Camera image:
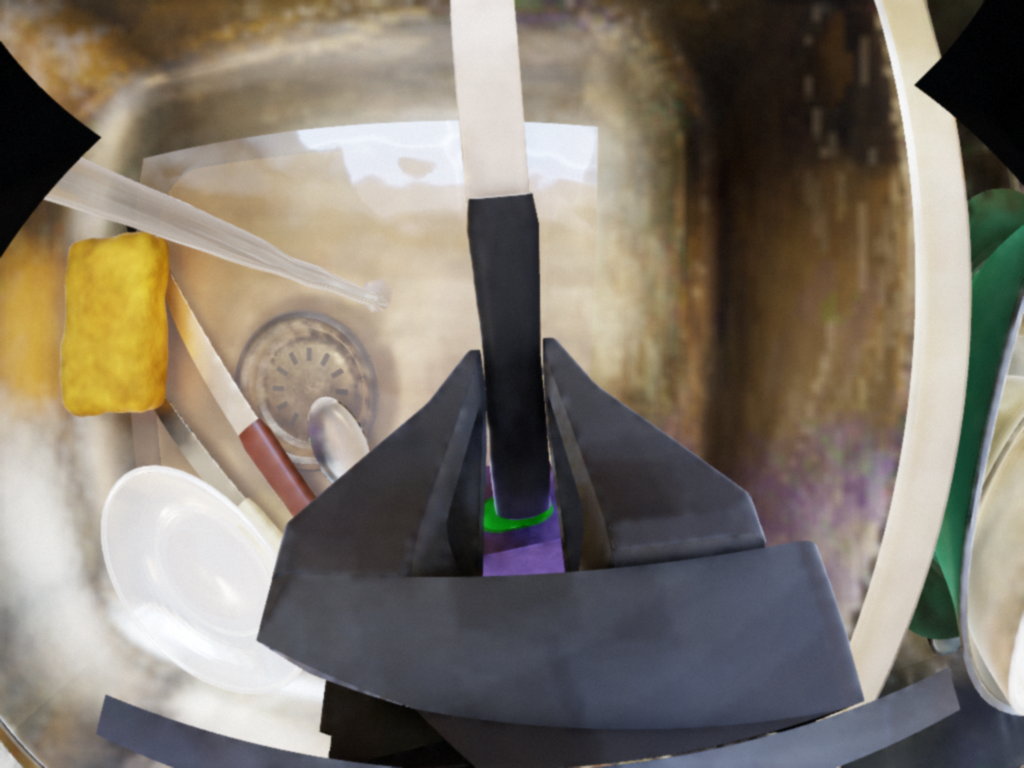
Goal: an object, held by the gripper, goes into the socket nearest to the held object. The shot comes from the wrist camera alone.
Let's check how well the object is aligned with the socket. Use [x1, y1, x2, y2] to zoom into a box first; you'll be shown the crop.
[410, 300, 660, 550]
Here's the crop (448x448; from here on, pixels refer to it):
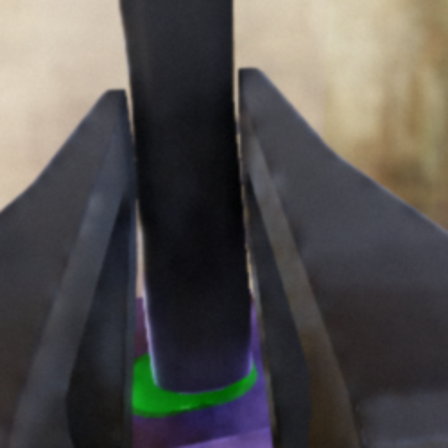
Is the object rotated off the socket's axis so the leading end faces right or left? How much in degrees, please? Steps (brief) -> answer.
Leading end at (202, 380)
50 mm back along its center line: (184, 131)
If it were straight, that would be at (154, 129)
The difference has a component of 29.0 px right
At about 7.01 px/mm, that's 29.0 / 7.01 = 4.1 mm
Its tail end leans asin(4.1 / 50) = 5° that way, so its leading end points left
=> left, 5 deg
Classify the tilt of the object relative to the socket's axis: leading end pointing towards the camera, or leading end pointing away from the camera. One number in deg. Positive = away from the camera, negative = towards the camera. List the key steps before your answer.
Leading end at (202, 380)
50 mm back along its center line: (184, 131)
If it were straight, that would be at (154, 129)
The difference has a component of 6.3 px towards the camera
At about 3.23 px/mm, that's 6.3 / 3.23 = 2.0 mm
Its tail end leans asin(2.0 / 50) = 2° that way, so its leading end points away from the camera
=> 2
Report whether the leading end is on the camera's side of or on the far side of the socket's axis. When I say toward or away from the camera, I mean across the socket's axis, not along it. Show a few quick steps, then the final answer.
Leading end at (202, 380), socket at (186, 376)
Gap along the axis ≈ 1.8 mm
Pushed straight in, it lands at (204, 387)
Its miss has a component of 14.4 px towards the camera
Scale that way ≈ 3.85 px/mm
Offset = 14.4 / 3.85 = 3.7 mm
=> camera's side
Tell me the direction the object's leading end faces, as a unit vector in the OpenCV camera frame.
[0.06, 0.86, 0.51]
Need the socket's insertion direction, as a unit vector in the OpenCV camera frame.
[0.15, 0.86, 0.48]
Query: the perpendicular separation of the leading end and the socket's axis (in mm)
4.6 mm
